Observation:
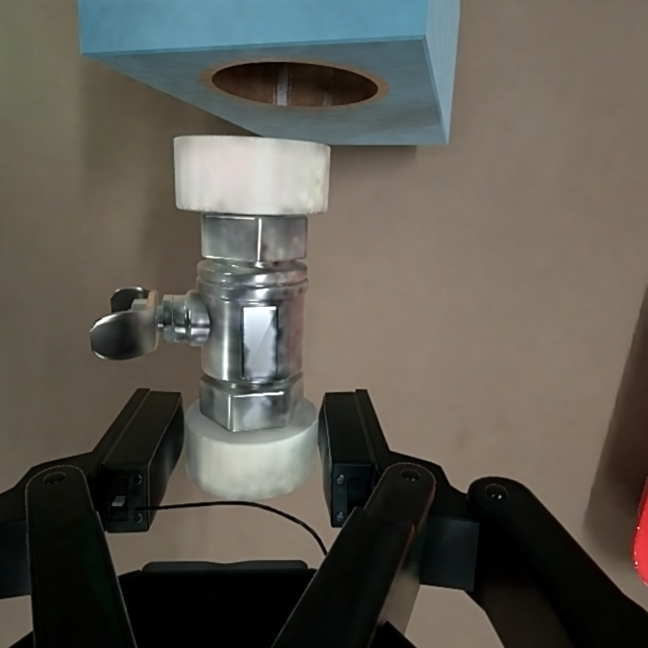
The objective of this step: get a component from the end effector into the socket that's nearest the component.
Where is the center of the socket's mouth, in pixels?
(295, 87)
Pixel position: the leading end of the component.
(253, 143)
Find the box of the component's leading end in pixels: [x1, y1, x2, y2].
[173, 134, 330, 149]
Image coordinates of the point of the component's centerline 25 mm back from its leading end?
(253, 232)
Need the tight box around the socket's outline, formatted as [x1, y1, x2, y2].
[211, 61, 377, 106]
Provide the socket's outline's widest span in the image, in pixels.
166
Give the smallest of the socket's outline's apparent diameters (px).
44
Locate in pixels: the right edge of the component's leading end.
(330, 147)
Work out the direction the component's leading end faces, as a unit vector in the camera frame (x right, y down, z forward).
[0.04, -0.96, -0.27]
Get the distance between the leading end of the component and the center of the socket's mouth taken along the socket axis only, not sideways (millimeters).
15
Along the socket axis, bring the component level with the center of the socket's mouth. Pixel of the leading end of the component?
(254, 87)
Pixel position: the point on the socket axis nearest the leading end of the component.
(294, 143)
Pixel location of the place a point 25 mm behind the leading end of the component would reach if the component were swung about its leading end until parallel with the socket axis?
(252, 232)
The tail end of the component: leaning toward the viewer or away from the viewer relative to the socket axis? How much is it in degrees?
4° away
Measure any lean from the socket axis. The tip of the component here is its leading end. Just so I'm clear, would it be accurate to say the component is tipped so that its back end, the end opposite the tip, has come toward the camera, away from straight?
No
